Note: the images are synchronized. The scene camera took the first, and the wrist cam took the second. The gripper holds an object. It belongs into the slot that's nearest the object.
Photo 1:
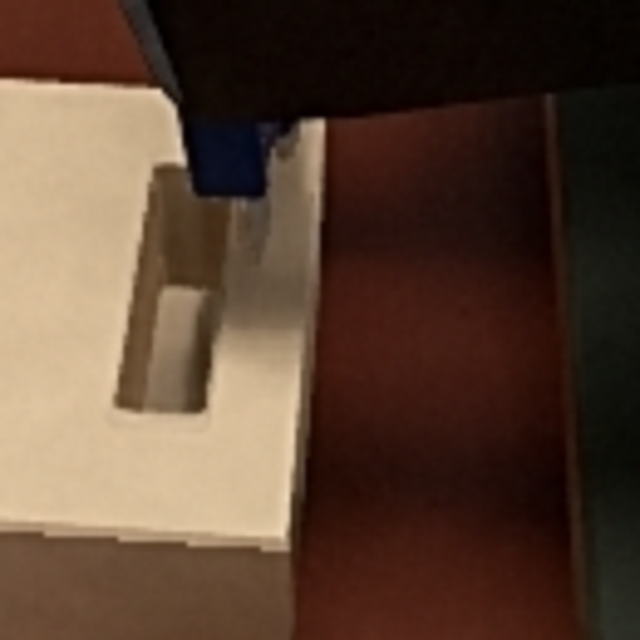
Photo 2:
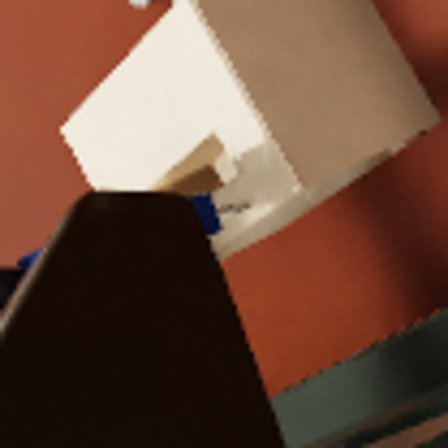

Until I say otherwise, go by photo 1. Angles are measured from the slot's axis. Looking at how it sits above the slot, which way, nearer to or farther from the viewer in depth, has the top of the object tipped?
Away from the viewer
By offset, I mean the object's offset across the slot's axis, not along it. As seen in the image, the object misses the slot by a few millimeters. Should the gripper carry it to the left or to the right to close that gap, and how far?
To the left, 6 mm
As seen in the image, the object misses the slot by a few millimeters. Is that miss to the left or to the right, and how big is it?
To the right, 6 mm
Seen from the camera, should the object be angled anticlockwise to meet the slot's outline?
Yes
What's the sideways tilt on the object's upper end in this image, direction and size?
Left, 6°
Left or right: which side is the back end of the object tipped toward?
Left
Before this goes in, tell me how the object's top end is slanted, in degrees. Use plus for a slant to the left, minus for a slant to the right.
+6°
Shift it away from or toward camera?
Toward
